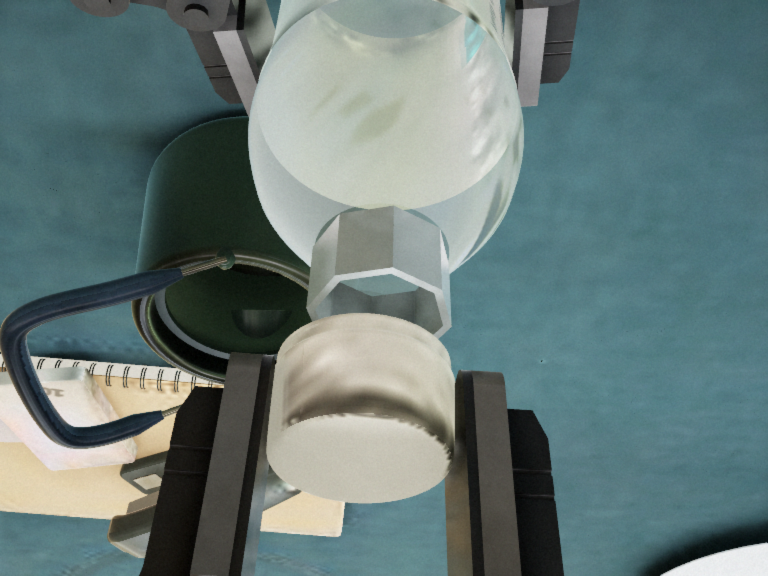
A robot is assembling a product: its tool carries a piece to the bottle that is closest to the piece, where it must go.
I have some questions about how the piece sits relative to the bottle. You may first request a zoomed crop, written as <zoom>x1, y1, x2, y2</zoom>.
<zoom>230, 230, 520, 520</zoom>
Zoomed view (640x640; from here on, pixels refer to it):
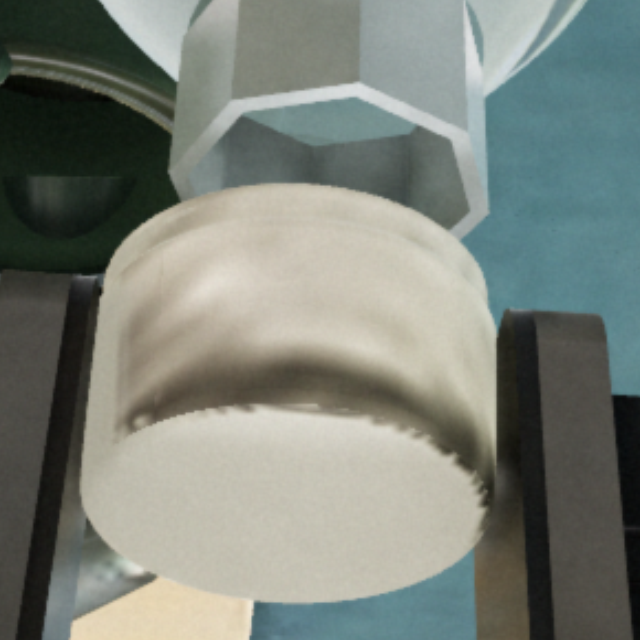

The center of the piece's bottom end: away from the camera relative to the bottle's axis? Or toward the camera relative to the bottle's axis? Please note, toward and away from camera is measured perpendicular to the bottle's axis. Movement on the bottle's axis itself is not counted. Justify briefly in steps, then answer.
Leading end at [295, 299], bottle at [330, 194]
Gap along the axis ≈ 7.5 mm
Pushed straight on, it lands at [299, 224]
Its miss has a component of 32.1 px away from the camera
Scale that way ≈ 8.04 px/mm
Offset = 32.1 / 8.04 = 4.0 mm
Final answer: away

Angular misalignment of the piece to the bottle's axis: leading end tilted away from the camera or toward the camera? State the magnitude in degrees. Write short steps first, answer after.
If it were straight, the piece would be seen about 53° from end-on
It's seen about 55° from end-on
Its back end leans 55 - 53 = 2° away from the camera, so its leading end points toward the camera
Final answer: toward, 2°

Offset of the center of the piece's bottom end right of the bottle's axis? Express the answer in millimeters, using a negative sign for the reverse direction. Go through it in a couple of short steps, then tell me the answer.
Leading end at [295, 299], bottle at [330, 194]
Gap along the axis ≈ 7.5 mm
Pushed straight on, it lands at [299, 224]
Its miss has a component of 28.8 px left
Scale that way ≈ 12.49 px/mm
Offset = 28.8 / 12.49 = 2.3 mm
Final answer: -2.3

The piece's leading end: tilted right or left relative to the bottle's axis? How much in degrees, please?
0°

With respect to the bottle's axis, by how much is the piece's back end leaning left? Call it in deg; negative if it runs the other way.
0

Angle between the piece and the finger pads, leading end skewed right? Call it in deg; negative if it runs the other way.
0

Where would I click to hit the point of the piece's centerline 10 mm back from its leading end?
[291, 409]

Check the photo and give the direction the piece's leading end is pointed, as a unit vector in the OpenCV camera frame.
[0.02, -0.77, 0.64]
